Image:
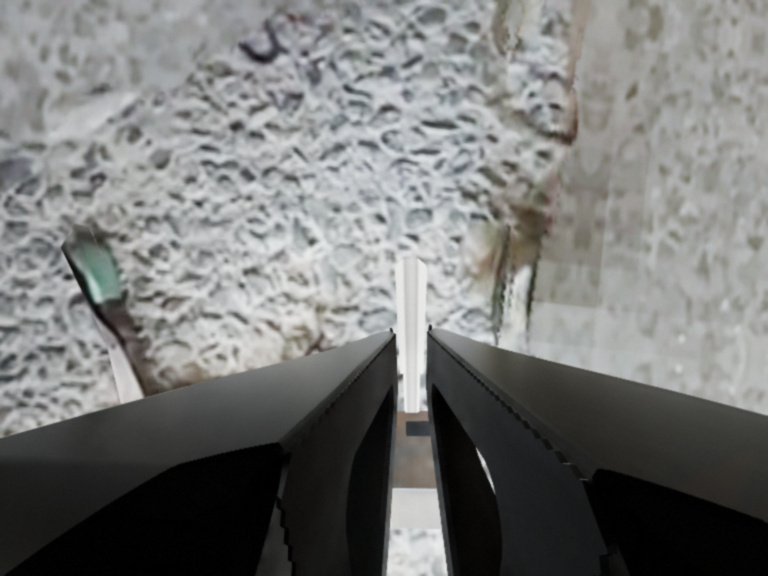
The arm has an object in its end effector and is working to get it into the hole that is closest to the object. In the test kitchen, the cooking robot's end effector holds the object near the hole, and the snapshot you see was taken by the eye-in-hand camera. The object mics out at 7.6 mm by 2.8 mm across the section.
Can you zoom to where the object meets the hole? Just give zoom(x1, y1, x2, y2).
zoom(360, 370, 480, 490)
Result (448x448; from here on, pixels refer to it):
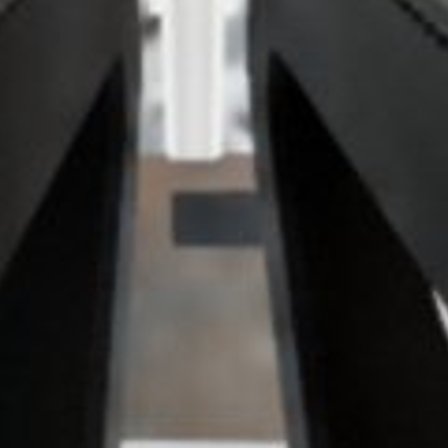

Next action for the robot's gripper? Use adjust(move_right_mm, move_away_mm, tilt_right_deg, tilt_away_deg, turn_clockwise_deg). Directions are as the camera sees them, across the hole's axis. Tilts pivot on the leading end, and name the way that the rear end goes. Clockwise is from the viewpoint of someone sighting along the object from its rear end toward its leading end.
adjust(3.0, 3.0, 0, 3, 0)
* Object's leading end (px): x=193, y=145
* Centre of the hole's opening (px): x=221, y=218
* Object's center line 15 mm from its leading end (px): x=192, y=60
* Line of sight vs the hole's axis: 29 degrees
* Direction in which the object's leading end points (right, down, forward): [0.06, 0.80, 0.60]
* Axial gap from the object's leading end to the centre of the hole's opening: 18.7 mm
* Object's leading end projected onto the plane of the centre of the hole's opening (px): x=195, y=243
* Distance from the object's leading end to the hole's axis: 4.2 mm
